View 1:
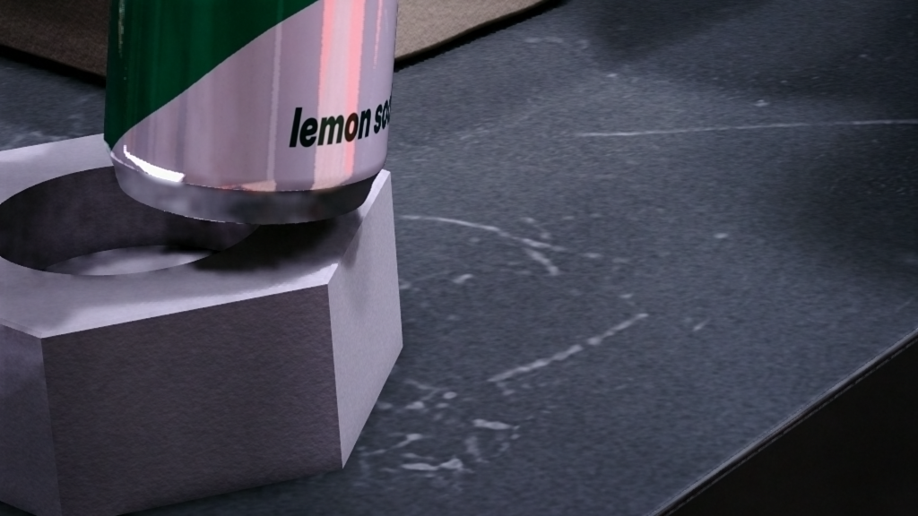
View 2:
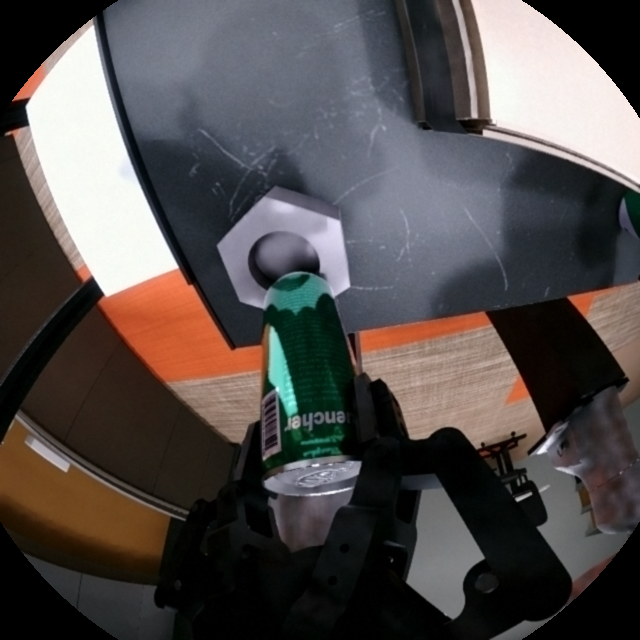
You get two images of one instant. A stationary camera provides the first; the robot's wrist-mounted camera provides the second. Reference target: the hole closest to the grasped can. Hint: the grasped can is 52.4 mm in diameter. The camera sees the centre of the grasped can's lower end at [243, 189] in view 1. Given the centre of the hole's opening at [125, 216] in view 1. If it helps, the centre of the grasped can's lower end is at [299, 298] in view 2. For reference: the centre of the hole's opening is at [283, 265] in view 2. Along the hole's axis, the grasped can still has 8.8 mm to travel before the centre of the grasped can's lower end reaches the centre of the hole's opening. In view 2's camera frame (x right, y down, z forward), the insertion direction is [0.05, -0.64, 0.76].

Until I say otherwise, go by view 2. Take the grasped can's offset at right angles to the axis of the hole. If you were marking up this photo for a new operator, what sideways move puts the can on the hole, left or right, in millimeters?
Left, 18 mm
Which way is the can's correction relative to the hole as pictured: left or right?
Left
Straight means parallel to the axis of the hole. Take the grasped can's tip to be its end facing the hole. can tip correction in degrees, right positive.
10
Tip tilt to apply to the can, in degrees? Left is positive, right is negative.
-10°
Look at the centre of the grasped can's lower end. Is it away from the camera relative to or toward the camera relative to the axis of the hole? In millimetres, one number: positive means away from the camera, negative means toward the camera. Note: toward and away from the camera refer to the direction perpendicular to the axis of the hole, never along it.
19
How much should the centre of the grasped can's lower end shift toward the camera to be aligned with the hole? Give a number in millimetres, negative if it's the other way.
19
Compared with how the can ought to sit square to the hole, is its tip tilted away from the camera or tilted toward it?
Away from the camera
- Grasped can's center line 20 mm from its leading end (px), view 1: [249, 85]
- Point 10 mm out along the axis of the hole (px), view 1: [120, 168]
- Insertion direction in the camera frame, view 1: [0.06, 0.91, 0.40]
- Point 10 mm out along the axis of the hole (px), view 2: [280, 272]
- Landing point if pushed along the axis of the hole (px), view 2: [300, 291]
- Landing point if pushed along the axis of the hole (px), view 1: [246, 233]
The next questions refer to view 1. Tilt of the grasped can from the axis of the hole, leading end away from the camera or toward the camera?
Toward
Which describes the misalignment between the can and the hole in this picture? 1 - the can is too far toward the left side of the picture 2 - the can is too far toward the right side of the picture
2
